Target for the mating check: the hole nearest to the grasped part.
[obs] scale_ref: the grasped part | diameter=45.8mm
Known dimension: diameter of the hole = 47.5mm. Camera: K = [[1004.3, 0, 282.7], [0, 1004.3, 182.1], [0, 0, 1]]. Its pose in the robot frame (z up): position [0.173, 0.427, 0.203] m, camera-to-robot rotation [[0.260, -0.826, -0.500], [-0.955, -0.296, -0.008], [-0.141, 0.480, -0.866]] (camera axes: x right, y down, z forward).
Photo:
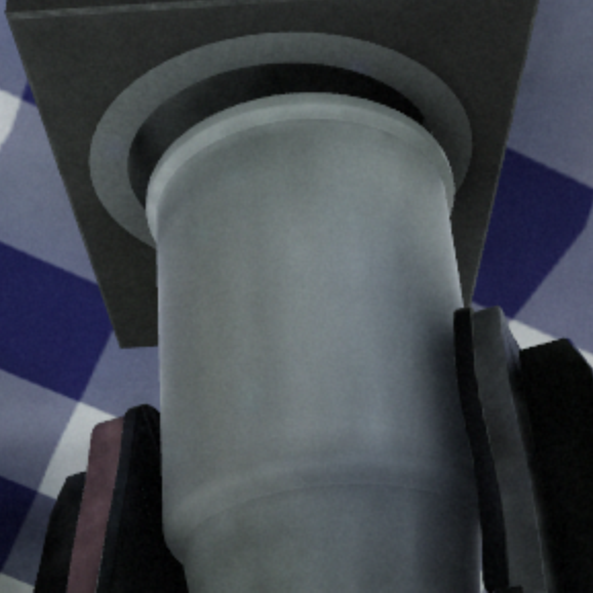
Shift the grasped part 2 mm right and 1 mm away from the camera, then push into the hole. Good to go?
No. That move goes the wrong way. Swing the grasped part's tail end 3° away from the camera, pivoting on its leading end. Shift the grasped part 2 mm left and 1 mm away from the camera. Then slide it straight in.
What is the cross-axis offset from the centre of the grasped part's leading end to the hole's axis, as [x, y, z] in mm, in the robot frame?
[-1.5, 2.0, 0.1]
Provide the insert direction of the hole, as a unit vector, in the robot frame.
[0.34, 0.28, -0.90]
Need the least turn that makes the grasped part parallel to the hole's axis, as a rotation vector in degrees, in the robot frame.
[1, -3, -1]
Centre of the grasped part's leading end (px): [300, 200]
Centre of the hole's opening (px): [282, 170]
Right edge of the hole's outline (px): [434, 158]
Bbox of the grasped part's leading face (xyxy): [147, 91, 451, 287]
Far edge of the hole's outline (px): [289, 254]
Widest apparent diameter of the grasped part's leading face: 305 px
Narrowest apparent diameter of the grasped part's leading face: 195 px
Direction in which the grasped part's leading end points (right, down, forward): [-0.06, -0.76, 0.65]
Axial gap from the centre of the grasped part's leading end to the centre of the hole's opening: 7 mm
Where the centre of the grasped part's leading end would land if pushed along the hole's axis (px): [297, 165]
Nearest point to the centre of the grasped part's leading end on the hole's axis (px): [284, 205]
